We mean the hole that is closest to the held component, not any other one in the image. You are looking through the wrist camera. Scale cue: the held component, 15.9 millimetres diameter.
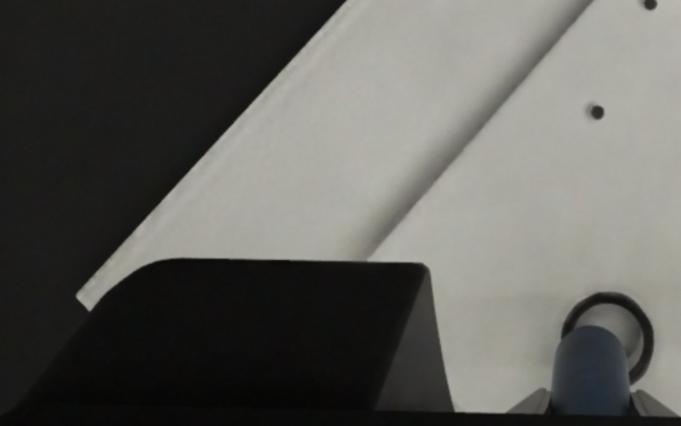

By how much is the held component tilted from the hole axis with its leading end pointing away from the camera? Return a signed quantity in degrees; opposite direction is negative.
-1

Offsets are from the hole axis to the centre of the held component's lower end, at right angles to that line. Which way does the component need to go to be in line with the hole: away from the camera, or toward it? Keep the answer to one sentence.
It needs to go away from the camera.
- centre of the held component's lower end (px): (590, 363)
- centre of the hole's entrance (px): (607, 341)
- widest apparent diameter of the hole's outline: 77 px
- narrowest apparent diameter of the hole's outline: 72 px
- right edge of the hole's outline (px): (643, 339)
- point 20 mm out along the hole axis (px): (610, 379)
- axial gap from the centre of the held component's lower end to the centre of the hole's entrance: 13.9 mm
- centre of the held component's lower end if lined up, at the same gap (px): (609, 366)
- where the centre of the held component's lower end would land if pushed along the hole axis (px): (589, 338)
